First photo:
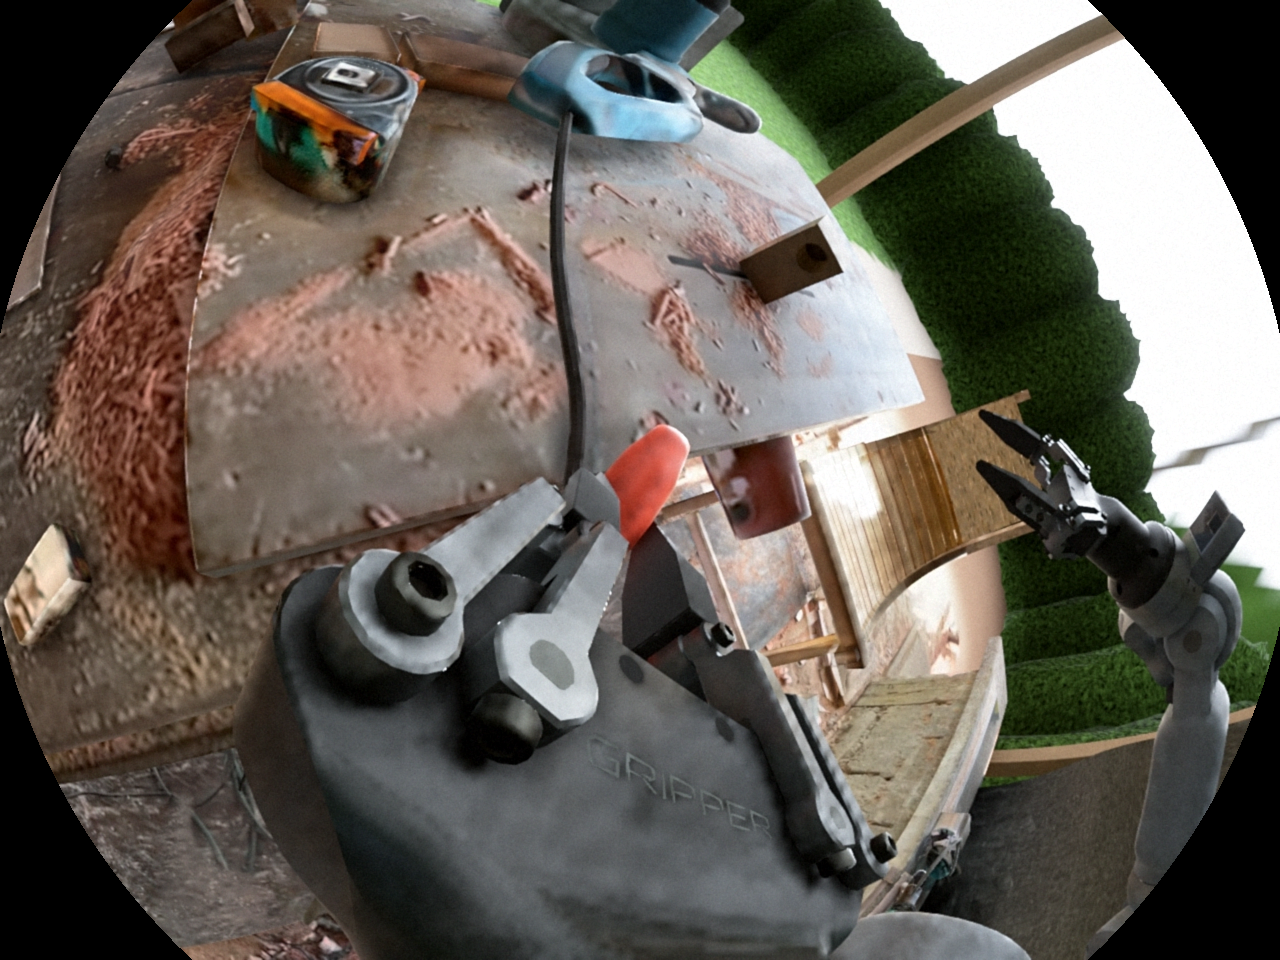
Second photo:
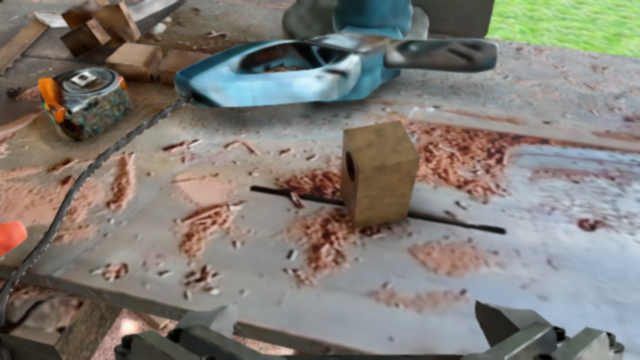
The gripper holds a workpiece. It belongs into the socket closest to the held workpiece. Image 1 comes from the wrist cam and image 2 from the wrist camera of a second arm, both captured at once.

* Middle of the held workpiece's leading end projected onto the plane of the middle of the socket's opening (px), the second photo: (350,167)
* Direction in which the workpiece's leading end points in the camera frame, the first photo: [0.57, -0.75, 0.35]
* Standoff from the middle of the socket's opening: 236 mm
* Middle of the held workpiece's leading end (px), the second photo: (20,229)
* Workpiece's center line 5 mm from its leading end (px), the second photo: (13,233)
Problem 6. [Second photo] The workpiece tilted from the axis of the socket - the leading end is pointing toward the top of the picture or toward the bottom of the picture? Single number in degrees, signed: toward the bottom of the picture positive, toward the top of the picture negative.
-14
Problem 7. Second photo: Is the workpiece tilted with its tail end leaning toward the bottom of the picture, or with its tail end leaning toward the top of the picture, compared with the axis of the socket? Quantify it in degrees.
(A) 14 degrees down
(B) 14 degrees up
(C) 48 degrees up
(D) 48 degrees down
A
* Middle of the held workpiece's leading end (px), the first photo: (672,438)
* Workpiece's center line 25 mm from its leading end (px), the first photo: (630,493)
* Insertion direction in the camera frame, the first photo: [0.49, -0.64, 0.59]
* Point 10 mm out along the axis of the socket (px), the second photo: (337,168)
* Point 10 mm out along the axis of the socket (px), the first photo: (808,261)
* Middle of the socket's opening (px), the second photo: (350,166)
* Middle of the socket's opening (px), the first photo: (811,258)
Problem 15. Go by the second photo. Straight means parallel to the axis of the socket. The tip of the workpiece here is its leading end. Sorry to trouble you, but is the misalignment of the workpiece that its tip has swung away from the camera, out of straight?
No
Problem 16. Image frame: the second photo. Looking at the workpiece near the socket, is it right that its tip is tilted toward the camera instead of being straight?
Yes
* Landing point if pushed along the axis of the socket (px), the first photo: (810,258)
